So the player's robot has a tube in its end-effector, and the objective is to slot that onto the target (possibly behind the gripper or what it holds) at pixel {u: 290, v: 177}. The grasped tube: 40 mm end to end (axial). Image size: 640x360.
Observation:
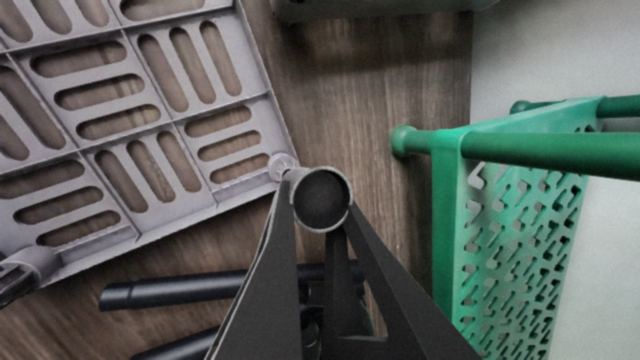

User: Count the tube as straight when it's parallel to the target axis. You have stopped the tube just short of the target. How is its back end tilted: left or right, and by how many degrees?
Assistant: Right, 2°

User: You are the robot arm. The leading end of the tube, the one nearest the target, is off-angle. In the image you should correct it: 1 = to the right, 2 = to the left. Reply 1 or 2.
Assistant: 1

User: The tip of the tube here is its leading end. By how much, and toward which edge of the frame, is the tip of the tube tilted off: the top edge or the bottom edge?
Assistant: 7° toward the bottom edge
